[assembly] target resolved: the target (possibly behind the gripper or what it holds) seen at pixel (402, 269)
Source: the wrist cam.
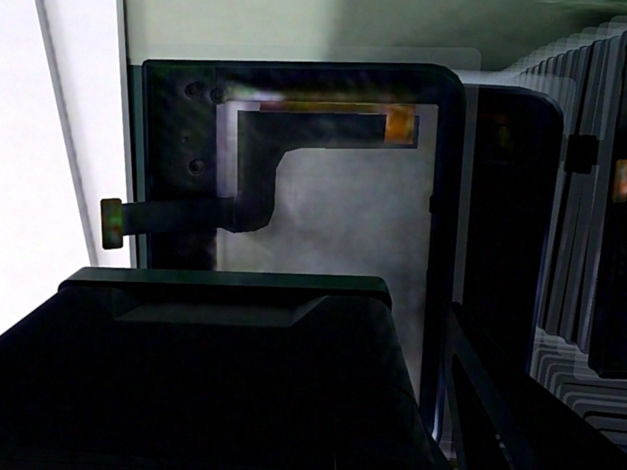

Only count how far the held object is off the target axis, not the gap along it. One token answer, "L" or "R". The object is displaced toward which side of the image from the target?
L

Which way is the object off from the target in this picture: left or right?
left

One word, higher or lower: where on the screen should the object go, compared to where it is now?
lower

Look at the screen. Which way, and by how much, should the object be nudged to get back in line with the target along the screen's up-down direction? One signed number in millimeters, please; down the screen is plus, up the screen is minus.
+5 mm

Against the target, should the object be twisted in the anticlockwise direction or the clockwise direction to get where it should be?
clockwise
